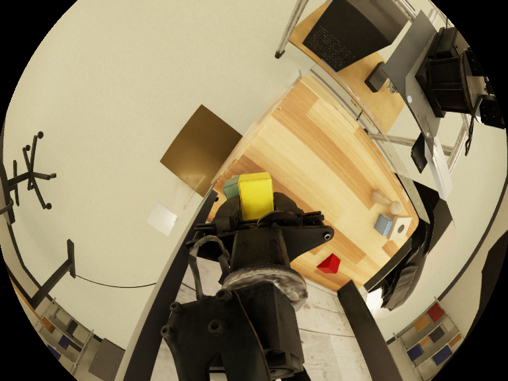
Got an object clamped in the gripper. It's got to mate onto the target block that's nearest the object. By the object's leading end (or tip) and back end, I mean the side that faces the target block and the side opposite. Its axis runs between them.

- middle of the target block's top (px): (240, 196)
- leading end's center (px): (257, 202)
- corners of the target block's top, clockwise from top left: (221, 188), (248, 178), (258, 204), (232, 213)
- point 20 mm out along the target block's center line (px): (239, 204)
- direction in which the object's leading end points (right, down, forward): [0.00, -0.28, 0.96]
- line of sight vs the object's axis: 20.0°

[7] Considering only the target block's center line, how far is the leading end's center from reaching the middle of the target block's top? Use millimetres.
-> Unclear at this size: roughly 0 to 6 mm. A closer look would help.
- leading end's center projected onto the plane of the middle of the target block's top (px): (257, 201)
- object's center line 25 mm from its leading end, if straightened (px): (259, 213)

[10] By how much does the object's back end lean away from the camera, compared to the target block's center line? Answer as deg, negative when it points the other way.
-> -3.1

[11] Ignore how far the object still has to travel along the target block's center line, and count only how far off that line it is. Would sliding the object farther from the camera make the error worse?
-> Yes

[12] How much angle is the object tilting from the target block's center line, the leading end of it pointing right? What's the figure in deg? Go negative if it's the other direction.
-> 1.9

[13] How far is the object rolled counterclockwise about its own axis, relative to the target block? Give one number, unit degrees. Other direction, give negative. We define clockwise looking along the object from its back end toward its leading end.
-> -13.1

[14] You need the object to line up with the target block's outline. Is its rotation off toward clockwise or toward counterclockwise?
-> It's off toward clockwise.

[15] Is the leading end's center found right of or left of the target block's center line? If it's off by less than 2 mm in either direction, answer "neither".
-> right

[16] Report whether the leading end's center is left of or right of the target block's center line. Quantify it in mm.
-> right, 17.8 mm
